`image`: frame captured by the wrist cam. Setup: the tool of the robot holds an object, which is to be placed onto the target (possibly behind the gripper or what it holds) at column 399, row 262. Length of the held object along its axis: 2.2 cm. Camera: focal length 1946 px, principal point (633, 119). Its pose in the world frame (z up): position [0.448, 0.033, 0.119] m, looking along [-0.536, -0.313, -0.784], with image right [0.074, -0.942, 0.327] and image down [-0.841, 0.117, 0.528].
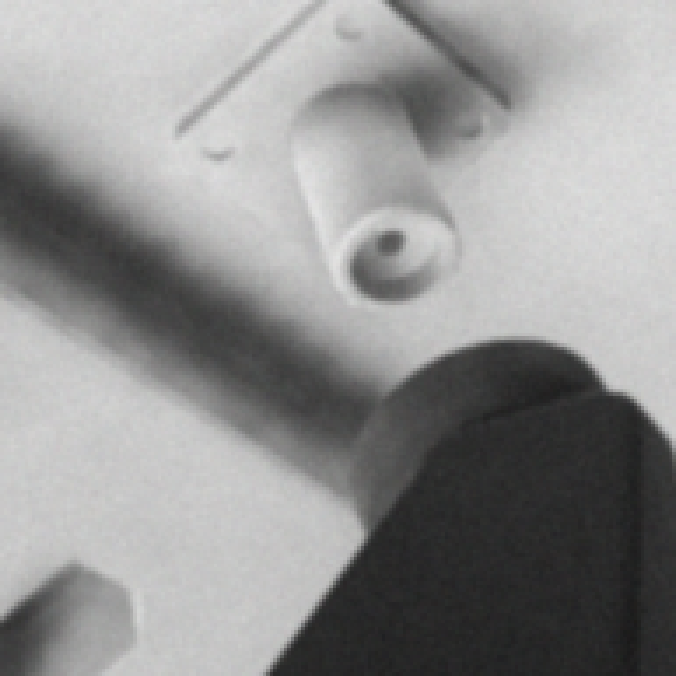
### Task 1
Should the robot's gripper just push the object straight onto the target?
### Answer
No. Tilt the object's tail end 3.3 deg to the left, pivoting on its leading end. Shift the object 0.35 cm away from the viewer. Then push it straight on.

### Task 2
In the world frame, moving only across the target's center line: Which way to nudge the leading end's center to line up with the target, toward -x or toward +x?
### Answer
-x

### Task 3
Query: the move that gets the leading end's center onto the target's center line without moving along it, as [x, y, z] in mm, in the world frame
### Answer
[-3.5, -0.7, 0.0]

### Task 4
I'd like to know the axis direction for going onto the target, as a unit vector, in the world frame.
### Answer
[0.00, 0.00, -1.00]

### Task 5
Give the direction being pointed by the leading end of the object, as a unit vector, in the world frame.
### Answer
[-0.02, 0.05, -1.00]

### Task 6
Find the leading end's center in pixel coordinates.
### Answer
(480, 444)

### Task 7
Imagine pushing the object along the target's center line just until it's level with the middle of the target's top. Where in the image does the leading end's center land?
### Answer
(389, 218)
